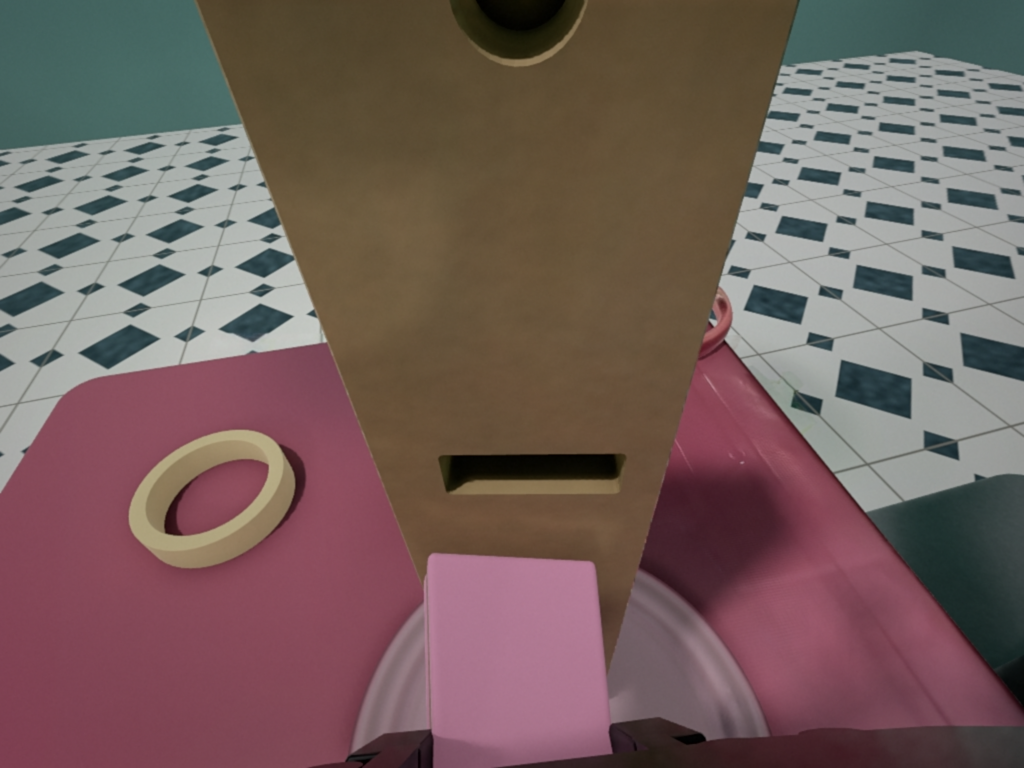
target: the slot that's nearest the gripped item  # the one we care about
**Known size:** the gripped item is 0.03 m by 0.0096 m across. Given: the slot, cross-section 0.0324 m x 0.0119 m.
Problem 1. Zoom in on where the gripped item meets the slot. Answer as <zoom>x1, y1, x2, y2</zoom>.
<zoom>210, 368, 610, 768</zoom>
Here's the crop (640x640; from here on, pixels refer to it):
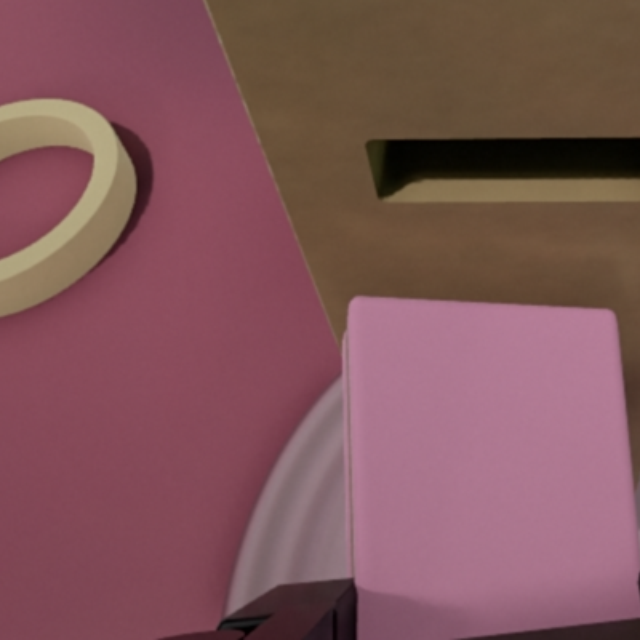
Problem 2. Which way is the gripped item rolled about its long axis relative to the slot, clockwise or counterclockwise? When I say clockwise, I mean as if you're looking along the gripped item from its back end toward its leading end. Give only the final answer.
Clockwise
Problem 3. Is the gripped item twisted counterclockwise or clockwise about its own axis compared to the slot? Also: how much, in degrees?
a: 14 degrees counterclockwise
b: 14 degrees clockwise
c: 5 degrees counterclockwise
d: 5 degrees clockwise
b
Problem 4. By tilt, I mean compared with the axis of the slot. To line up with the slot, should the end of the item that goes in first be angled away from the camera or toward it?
toward
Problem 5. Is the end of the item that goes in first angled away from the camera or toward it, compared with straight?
away
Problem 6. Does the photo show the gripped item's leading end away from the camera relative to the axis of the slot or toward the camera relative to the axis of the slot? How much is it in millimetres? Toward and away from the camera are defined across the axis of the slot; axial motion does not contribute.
Away, 14.1 mm
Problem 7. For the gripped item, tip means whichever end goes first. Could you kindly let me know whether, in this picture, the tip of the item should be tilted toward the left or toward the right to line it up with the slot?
The tip should be tilted toward the right.
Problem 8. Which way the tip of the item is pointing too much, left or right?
It points too much to the left.
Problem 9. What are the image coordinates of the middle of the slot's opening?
[515, 171]
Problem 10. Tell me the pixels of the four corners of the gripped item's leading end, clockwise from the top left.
[351, 289], [616, 306], [592, 346], [343, 333]
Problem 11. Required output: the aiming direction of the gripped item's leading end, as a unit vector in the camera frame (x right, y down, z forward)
[-0.05, -0.67, 0.75]
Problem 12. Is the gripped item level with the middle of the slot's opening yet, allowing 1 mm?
No
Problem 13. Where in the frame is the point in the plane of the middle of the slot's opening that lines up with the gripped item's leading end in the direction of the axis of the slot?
[481, 238]
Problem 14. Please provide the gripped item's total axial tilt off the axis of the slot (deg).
5 degrees
